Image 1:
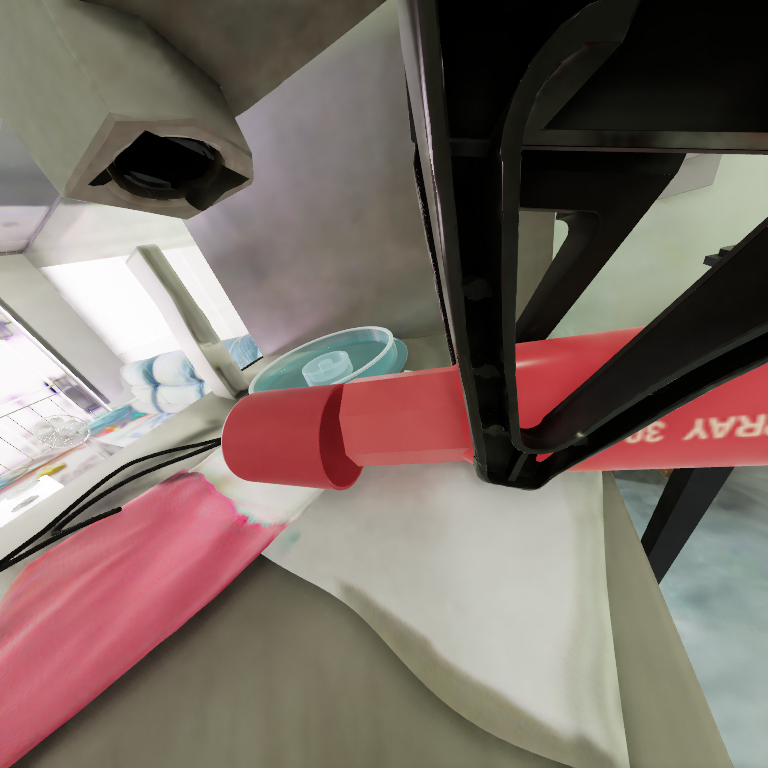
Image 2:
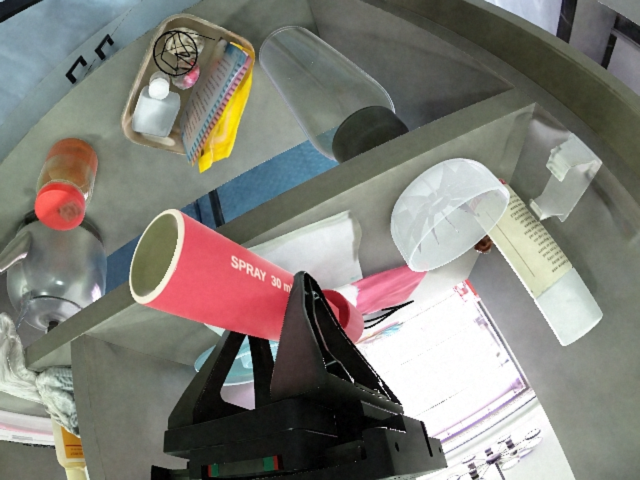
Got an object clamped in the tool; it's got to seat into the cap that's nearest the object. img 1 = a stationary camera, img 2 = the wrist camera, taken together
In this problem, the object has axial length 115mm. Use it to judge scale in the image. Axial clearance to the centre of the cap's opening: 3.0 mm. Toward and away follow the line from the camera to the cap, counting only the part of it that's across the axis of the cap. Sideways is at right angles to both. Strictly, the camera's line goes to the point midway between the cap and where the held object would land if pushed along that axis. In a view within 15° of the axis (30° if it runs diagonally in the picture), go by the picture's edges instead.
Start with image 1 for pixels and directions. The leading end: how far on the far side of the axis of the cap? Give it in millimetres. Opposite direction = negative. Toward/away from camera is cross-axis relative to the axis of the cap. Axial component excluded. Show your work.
Image 1: leading end at (356, 420), cap at (348, 434)
Image 2: leading end at (319, 320), cap at (324, 315)
Let g be the gap along the axis, d the offset away from image 1's camera, and s the offset downward in image 1
s ≈ -4.4 mm
In image 1 it looks 2.6 mm out along the axis: 0.88 g + 0.47 d + 0.01 s = 2.6
In image 2 it looks 0.4 mm out along the axis: 0.43 g + 0.87 d + 0.22 s = 0.4
Solving: g = 2.9 mm, d = 0.1 mm
=> +0.1
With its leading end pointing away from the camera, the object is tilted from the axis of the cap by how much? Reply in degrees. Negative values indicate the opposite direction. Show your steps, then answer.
Leading end at (356, 420)
50 mm back along its center line: (523, 406)
If it were straight, that would be at (531, 416)
The difference has a component of 5.0 px farther from the camera
At about 0.81 px/mm, that's 5.0 / 0.81 = 6.2 mm
Its back end leans asin(6.2 / 50) = 7° that way, so its leading end points closer to the camera
=> -7
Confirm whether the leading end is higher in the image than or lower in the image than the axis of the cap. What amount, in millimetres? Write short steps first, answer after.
Leading end at (356, 420), cap at (348, 434)
Gap along the axis ≈ 3.0 mm
Pushed straight in, it lands at (348, 420)
Its miss has a component of 13.6 px up in the image
Scale that way ≈ 3.08 px/mm
Offset = 13.6 / 3.08 = 4.4 mm
=> 4.4 mm higher
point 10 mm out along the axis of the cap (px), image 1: (376, 434)
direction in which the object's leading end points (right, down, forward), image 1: [-0.97, 0.11, 0.21]
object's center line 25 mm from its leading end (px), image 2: (296, 312)
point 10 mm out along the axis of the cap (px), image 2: (317, 311)
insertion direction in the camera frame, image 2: [0.38, 0.43, 0.82]
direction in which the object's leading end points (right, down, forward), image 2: [0.50, 0.39, 0.77]
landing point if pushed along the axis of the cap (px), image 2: (321, 321)
